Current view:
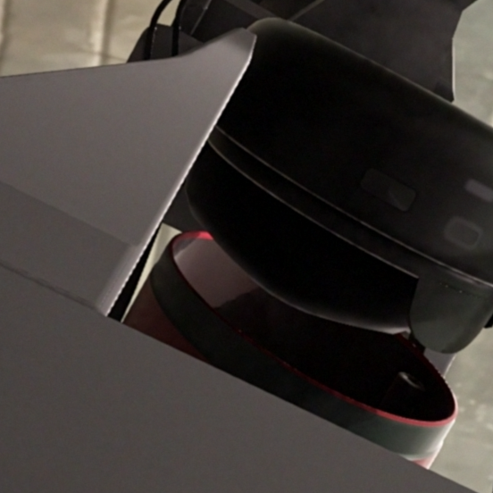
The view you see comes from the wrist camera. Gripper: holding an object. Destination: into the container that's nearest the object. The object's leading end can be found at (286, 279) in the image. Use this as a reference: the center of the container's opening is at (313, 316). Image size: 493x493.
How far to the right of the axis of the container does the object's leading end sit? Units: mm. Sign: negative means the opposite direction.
-8.0
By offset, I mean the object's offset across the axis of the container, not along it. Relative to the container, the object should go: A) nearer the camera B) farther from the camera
B
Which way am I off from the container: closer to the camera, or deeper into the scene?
Closer to the camera.
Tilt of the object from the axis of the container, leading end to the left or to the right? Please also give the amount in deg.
0 degrees
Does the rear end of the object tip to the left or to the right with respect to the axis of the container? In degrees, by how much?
0 degrees
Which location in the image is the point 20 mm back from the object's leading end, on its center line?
(338, 186)
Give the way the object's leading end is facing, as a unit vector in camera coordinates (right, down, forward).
[-0.48, 0.87, 0.08]
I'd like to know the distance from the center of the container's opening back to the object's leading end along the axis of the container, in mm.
6.4
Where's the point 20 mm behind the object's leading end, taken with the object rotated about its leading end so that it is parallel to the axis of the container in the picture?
(339, 187)
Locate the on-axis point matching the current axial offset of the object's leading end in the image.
(329, 289)
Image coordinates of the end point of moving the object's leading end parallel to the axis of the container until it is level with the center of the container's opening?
(269, 309)
